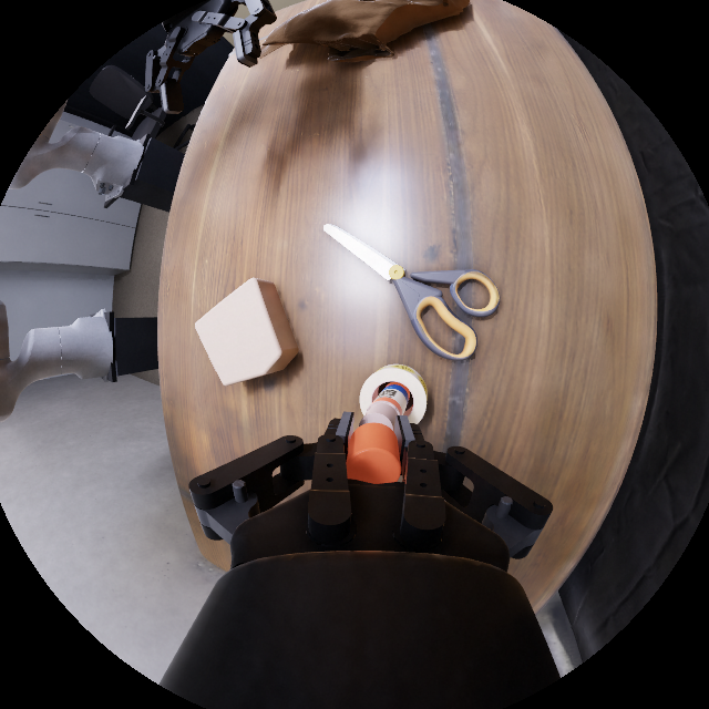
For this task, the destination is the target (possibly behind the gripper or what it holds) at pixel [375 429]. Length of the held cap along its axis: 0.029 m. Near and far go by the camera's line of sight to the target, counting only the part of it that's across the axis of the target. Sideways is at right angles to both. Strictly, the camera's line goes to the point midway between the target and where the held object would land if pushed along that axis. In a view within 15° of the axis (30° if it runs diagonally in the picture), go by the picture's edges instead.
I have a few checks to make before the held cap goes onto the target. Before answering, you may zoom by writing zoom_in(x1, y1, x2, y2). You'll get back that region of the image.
zoom_in(320, 370, 440, 490)
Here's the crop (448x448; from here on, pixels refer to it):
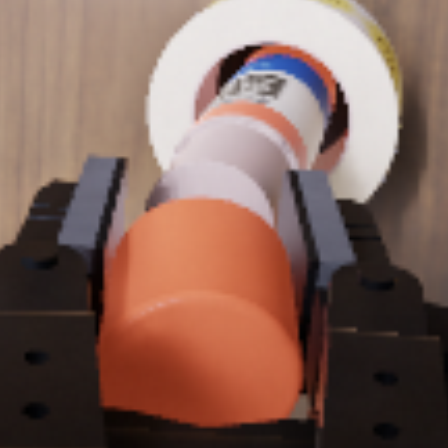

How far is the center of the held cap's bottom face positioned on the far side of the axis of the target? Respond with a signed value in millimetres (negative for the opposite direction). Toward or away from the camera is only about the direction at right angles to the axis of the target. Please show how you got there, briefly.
Leading end at (200, 275), target at (208, 223)
Gap along the axis ≈ 27.6 mm
Pushed straight on, it lands at (236, 211)
Its miss has a component of 23.9 px closer to the camera
Scale that way ≈ 5.09 px/mm
Offset = 23.9 / 5.09 = 4.7 mm
Answer: -4.7

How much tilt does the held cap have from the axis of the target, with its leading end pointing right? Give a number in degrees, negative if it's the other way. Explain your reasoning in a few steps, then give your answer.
Leading end at (200, 275)
20 mm back along its center line: (199, 347)
If it were straight, that would be at (166, 336)
The difference has a component of 33.7 px right
At about 7.43 px/mm, that's 33.7 / 7.43 = 4.5 mm
Its rear end leans asin(4.5 / 20) = 13° that way, so its leading end points left
Answer: -13
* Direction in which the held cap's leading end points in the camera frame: [0.08, -0.17, 0.98]
